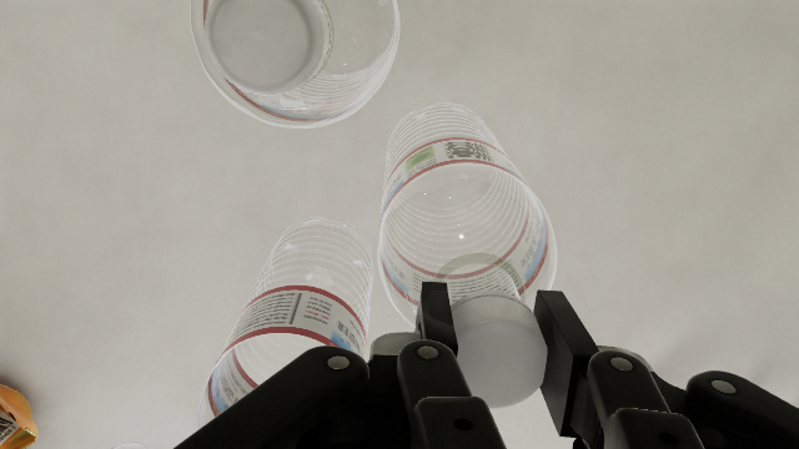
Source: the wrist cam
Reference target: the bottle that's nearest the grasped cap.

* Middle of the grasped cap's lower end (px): x=487, y=336
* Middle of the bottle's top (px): x=477, y=299
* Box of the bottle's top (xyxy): [428, 254, 525, 341]
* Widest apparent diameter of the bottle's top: 98 px
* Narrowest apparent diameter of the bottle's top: 86 px
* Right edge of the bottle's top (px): x=525, y=287
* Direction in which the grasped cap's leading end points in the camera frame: [-0.01, -0.34, 0.94]
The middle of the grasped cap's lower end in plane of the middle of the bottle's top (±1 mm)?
No
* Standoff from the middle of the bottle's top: 18.7 mm
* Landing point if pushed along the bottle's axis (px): x=478, y=304
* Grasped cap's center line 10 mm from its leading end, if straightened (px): x=492, y=356
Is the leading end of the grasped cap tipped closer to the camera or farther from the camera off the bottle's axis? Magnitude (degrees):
Farther, 1°
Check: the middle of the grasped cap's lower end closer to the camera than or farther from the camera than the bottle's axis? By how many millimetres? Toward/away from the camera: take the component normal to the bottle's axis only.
Farther, 1.8 mm
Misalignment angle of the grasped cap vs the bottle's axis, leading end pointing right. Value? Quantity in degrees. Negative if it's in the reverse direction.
0
